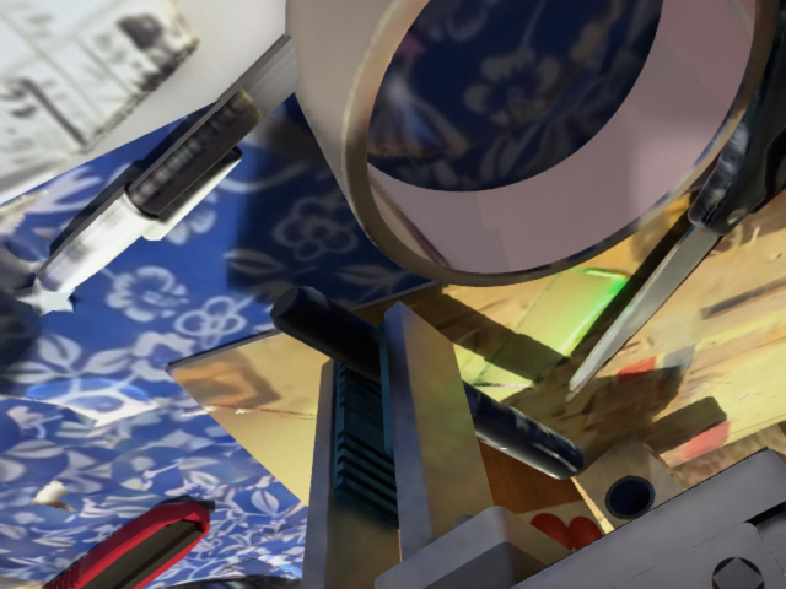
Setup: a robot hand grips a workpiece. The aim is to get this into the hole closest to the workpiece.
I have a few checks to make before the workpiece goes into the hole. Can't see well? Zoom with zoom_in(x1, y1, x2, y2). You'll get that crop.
zoom_in(460, 349, 700, 589)
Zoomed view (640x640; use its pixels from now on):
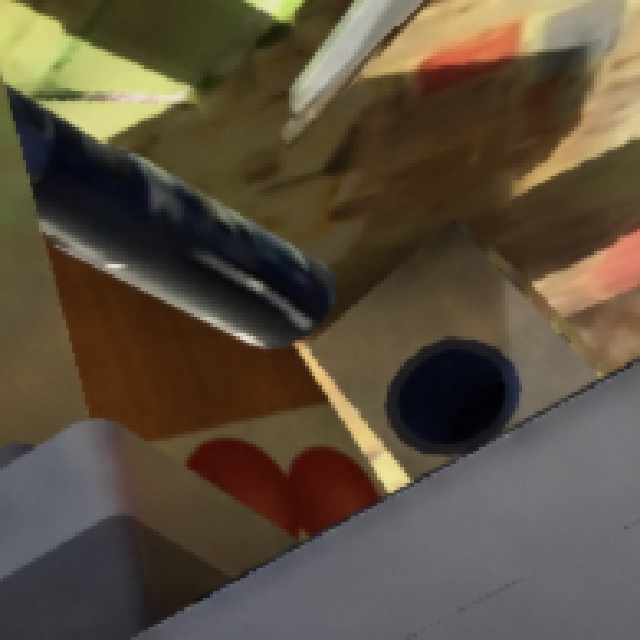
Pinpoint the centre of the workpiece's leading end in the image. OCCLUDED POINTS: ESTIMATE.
(293, 306)
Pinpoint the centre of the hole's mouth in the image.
(451, 396)
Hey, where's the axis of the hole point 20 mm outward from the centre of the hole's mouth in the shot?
(413, 375)
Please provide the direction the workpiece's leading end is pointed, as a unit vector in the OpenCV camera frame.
[0.67, 0.45, 0.59]
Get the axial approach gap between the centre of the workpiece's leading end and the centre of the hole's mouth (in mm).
78.7 mm
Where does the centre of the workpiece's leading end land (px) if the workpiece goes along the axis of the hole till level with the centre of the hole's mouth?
(464, 404)
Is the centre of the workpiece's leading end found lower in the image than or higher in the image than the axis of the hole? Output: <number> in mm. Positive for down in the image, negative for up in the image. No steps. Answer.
+0.1
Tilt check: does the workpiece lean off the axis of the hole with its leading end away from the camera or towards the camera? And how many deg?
Towards, 7°
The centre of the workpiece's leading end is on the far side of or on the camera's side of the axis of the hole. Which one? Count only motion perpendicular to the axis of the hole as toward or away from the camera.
Camera's side
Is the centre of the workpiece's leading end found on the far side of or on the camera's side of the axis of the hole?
Camera's side
